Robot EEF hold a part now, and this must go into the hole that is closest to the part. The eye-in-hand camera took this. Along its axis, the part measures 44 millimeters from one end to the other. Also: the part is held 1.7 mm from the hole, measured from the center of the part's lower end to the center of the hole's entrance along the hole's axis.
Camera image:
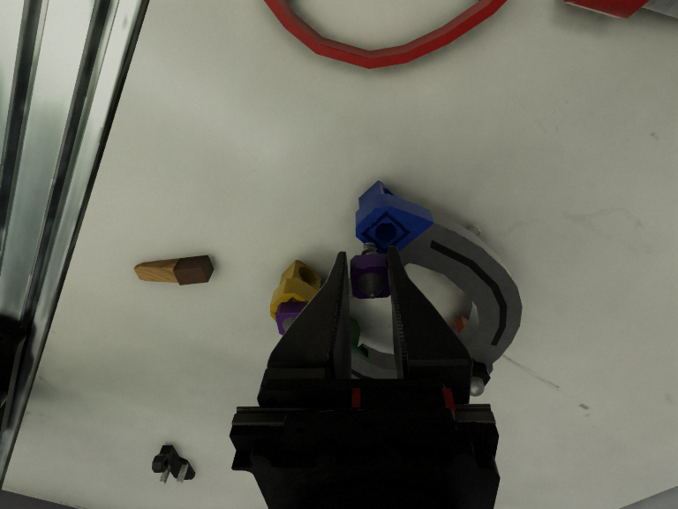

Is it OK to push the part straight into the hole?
No. Swing the part's rear end 2° nearer to the camera, pivoting on its leading end. Move the part 10 mm to the right and 5 mm nearer to the camera. Then push it straight in.
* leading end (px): [369, 244]
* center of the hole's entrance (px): [386, 233]
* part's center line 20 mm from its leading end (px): [370, 266]
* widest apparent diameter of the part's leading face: 11 px
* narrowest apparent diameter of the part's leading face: 9 px
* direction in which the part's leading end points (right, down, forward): [0.03, -0.60, 0.80]
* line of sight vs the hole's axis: 32°
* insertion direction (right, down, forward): [0.02, -0.57, 0.82]
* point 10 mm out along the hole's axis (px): [387, 242]
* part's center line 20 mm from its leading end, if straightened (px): [371, 264]
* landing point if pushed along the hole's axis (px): [369, 242]
